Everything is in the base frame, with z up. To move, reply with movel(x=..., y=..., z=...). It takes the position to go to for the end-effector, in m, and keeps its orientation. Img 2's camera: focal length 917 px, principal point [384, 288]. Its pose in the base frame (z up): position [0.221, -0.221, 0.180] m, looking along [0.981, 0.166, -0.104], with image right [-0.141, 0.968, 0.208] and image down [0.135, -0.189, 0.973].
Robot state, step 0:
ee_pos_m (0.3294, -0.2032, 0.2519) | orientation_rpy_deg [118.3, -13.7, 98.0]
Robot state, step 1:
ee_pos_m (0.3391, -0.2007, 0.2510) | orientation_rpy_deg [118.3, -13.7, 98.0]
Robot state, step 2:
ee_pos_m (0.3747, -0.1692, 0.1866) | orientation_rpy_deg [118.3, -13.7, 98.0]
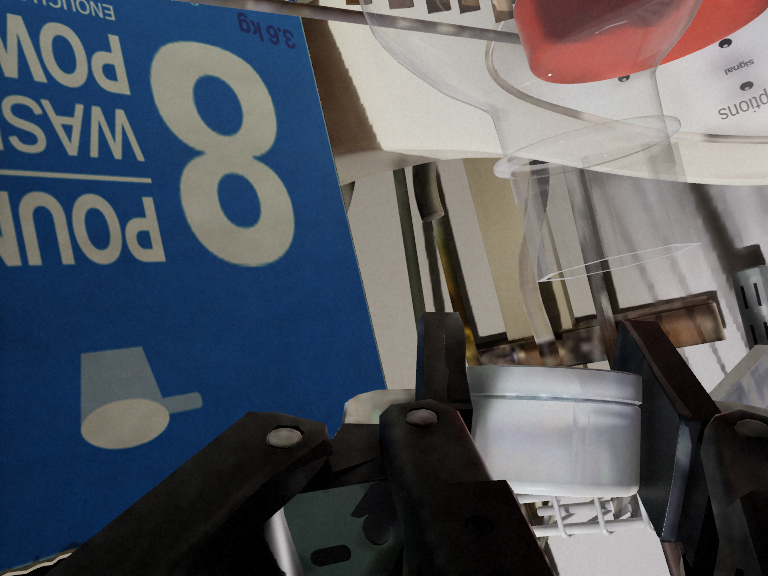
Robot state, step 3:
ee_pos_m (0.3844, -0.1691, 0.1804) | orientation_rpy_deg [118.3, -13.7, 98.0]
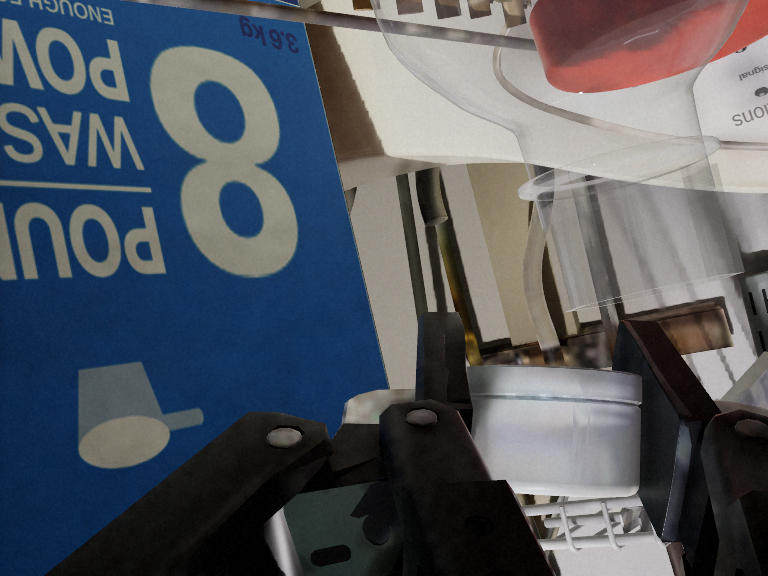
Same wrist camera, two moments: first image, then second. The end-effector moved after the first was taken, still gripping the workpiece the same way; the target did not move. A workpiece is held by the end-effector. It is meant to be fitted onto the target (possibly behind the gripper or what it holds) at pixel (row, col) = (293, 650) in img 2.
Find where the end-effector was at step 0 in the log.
(0.3294, -0.2032, 0.2519)
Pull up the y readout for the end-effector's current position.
-0.1691 m
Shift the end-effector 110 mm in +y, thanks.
movel(x=0.3844, y=-0.0591, z=0.1804)
